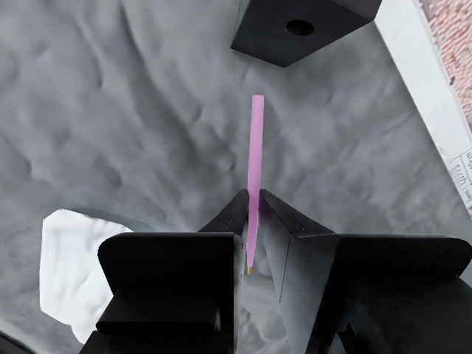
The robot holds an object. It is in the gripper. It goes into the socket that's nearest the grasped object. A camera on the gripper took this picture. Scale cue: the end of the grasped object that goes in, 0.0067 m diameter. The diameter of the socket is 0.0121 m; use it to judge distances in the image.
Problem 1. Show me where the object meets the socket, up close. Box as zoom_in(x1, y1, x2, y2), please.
zoom_in(170, 0, 380, 210)
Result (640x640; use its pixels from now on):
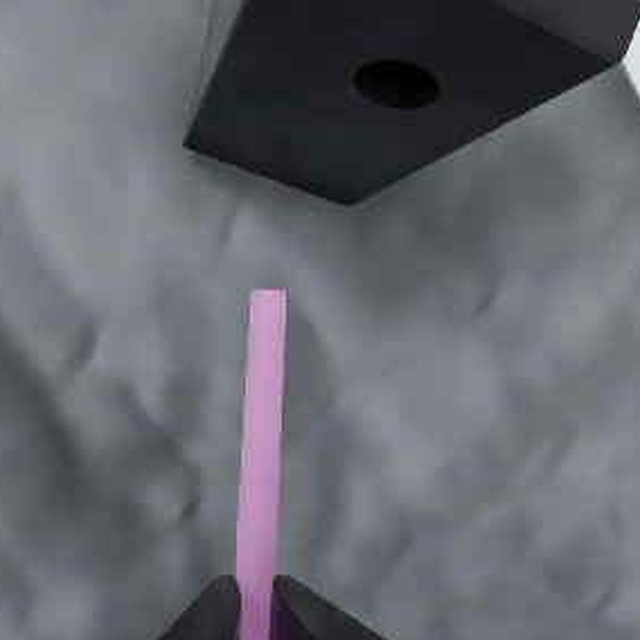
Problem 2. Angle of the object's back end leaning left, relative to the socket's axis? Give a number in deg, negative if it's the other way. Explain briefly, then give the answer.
Leading end at [268, 290]
50 mm back along its center line: [254, 577]
If it were straight, that would be at [189, 582]
The difference has a component of 61.1 px right
At about 5.4 px/mm, that's 61.1 / 5.4 = 11.3 mm
Its back end leans asin(11.3 / 50) = 13° that way, so its leading end points left
Answer: -13
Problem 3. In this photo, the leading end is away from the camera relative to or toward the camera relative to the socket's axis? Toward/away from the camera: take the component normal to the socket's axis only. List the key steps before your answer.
Leading end at [268, 290], socket at [396, 86]
Gap along the axis ≈ 29.8 mm
Pushed straight in, it lands at [330, 62]
Its miss has a component of 7.6 px toward the camera
Scale that way ≈ 4.08 px/mm
Offset = 7.6 / 4.08 = 1.9 mm
Answer: Toward
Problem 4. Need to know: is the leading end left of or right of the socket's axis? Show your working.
Leading end at [268, 290], socket at [396, 86]
Gap along the axis ≈ 29.8 mm
Pushed straight in, it lands at [330, 62]
Its miss has a component of 69.8 px left
Scale that way ≈ 7.21 px/mm
Offset = 69.8 / 7.21 = 9.7 mm
Answer: Left
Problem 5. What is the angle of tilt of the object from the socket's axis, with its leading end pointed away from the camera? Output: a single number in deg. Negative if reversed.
-9
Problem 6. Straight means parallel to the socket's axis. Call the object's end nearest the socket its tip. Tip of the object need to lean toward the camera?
No
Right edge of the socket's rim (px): [438, 96]
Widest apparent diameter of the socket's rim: 86 px
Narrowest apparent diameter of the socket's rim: 48 px
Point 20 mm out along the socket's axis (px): [349, 240]
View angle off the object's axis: 90 degrees
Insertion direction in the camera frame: [0.25, -0.92, -0.29]
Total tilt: 16 degrees
